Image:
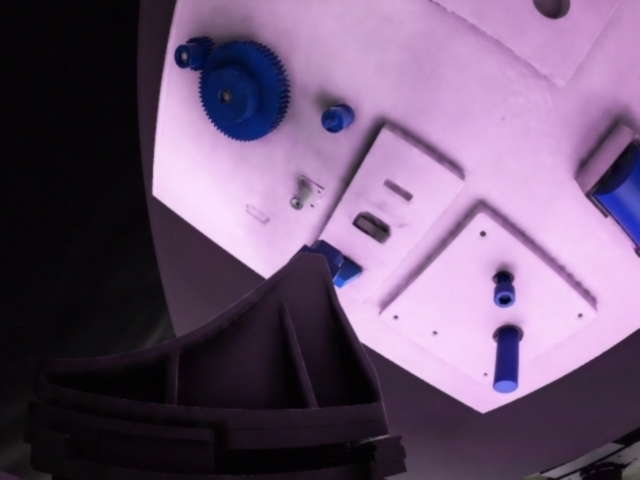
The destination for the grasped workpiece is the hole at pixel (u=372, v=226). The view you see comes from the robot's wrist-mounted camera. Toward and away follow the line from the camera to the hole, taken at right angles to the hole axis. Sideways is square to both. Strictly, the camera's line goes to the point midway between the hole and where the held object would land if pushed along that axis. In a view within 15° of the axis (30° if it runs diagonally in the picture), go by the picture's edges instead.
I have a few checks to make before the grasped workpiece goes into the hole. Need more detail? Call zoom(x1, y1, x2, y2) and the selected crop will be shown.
zoom(290, 160, 400, 270)
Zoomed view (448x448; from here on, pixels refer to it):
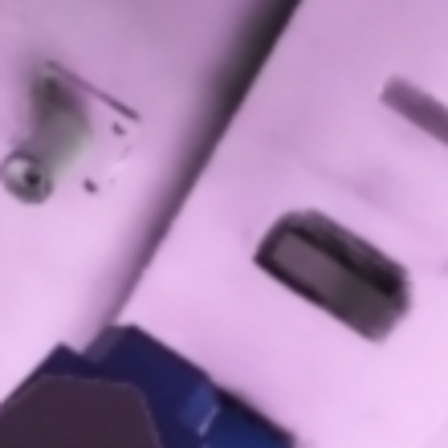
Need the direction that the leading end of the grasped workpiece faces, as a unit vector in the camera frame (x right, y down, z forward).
[0.46, -0.51, 0.73]
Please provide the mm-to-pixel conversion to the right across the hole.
7.0
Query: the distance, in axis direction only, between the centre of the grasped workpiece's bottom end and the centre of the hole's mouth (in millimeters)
33.0 mm
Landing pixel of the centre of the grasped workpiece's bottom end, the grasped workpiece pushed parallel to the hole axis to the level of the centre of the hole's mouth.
[249, 241]
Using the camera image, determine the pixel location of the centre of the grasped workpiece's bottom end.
[158, 371]
